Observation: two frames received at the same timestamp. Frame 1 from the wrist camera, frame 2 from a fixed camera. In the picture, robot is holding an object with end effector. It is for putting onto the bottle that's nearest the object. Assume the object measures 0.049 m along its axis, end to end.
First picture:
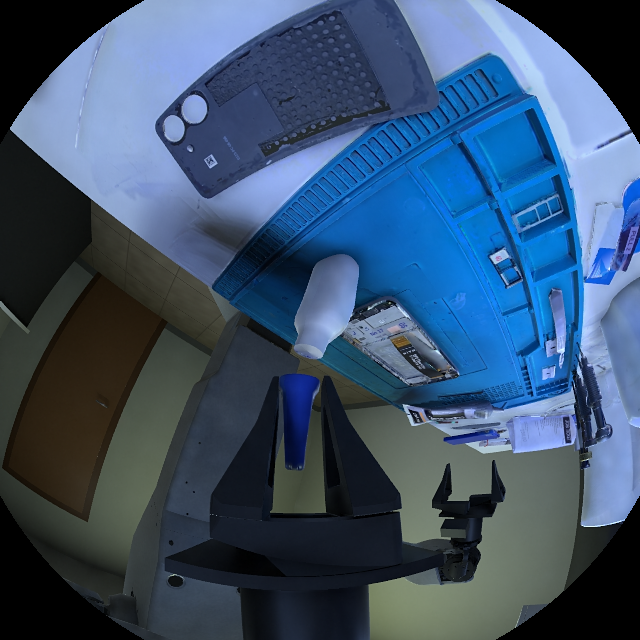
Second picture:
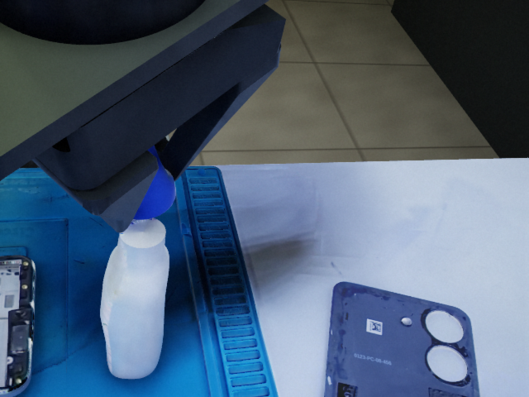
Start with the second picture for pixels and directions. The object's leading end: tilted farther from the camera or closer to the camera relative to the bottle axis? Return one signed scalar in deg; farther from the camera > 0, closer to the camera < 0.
5
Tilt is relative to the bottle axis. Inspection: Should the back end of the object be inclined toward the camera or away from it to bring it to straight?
The back end should be inclined 5° away from the camera.
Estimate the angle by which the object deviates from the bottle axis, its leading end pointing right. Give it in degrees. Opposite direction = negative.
10
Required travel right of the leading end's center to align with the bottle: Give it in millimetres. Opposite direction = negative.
-0.5
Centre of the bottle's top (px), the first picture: [308, 351]
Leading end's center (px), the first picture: [299, 380]
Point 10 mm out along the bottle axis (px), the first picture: [304, 366]
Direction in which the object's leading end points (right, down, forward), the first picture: [0.04, -0.85, 0.53]
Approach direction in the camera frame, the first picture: [0.22, -0.79, 0.57]
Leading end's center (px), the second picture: [145, 197]
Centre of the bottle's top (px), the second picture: [143, 232]
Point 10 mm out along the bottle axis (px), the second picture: [143, 213]
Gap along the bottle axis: 18.5 mm
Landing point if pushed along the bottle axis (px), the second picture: [144, 232]
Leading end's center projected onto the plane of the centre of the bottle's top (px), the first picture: [307, 351]
